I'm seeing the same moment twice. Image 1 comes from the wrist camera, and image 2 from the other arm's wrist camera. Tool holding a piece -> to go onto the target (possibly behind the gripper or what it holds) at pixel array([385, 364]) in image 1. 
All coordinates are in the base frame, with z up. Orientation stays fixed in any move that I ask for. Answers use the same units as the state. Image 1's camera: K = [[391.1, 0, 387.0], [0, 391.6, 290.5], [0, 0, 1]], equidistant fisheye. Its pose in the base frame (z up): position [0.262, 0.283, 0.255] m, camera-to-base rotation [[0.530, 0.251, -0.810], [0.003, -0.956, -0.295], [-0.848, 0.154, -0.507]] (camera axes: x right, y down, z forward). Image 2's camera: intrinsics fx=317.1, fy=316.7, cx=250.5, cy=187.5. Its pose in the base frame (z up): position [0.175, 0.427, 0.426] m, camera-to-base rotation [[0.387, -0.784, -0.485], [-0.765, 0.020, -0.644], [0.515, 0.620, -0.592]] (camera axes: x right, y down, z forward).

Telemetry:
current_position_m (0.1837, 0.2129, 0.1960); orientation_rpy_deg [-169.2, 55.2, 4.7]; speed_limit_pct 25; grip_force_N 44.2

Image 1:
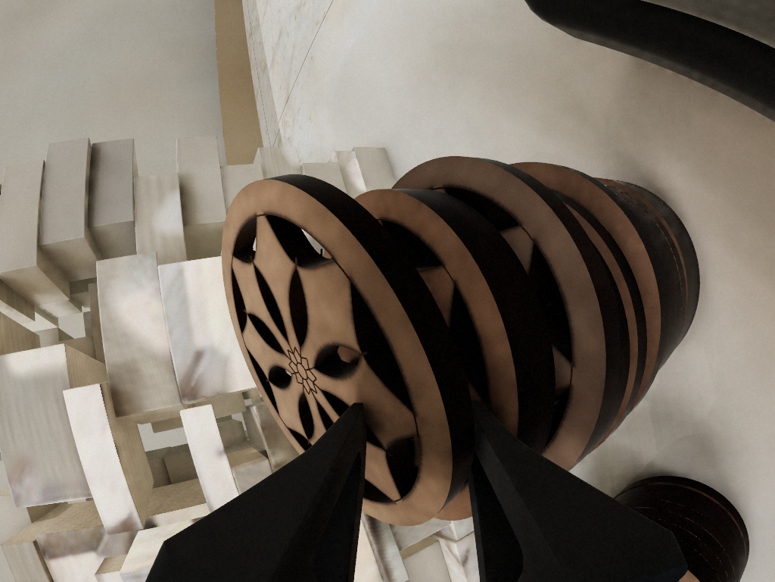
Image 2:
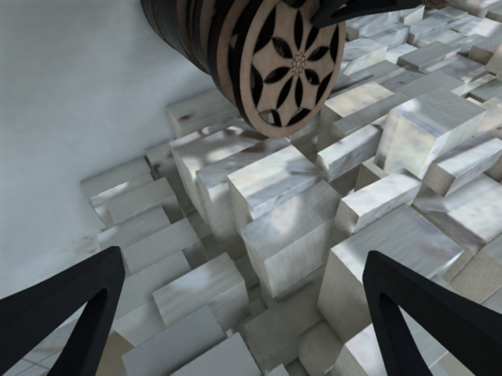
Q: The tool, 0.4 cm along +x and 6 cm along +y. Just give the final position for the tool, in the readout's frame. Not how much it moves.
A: (0.1877, 0.2729, 0.1960)
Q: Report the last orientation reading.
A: [-169.2, 55.2, 4.7]
